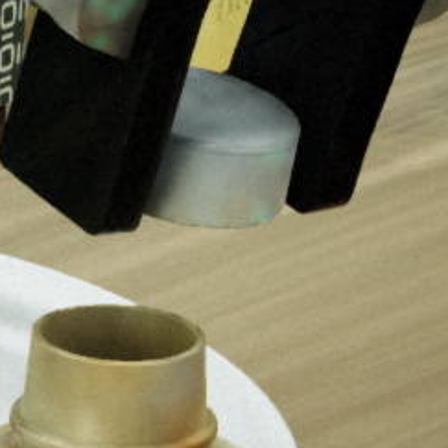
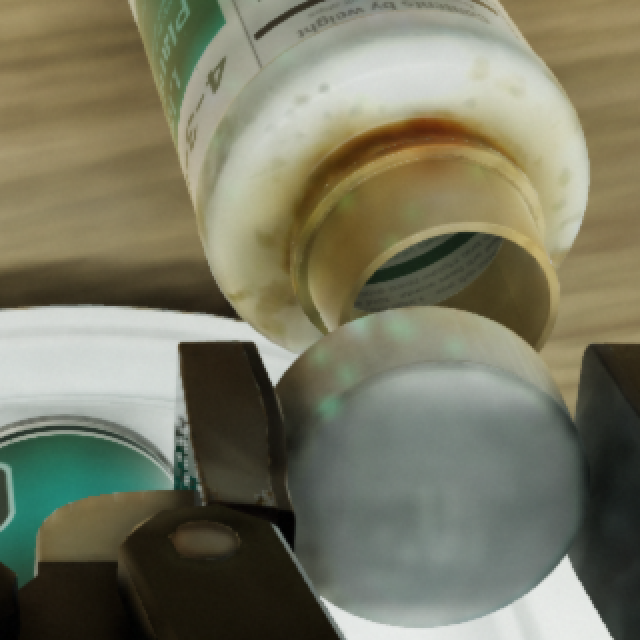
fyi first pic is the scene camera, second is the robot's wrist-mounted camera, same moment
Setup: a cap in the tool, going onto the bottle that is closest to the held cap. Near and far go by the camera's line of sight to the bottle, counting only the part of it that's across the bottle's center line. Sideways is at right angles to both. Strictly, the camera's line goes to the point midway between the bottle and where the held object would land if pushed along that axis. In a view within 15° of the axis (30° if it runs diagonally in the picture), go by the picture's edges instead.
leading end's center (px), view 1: (176, 184)
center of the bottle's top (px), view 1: (118, 332)
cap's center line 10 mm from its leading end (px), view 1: (194, 113)
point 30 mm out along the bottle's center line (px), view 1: (133, 107)
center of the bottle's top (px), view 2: (449, 318)
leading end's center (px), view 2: (408, 440)
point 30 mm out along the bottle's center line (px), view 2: (544, 514)
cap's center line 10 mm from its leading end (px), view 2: (430, 496)
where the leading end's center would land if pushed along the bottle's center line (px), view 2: (362, 328)
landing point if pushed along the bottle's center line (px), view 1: (166, 318)

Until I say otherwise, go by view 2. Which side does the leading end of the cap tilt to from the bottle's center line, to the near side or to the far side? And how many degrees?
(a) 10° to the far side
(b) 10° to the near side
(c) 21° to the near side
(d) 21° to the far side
a

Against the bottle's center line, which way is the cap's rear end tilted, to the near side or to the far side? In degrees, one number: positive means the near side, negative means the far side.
10

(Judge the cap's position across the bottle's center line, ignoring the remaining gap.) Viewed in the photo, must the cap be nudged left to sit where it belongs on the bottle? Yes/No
No

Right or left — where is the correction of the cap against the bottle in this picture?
Right
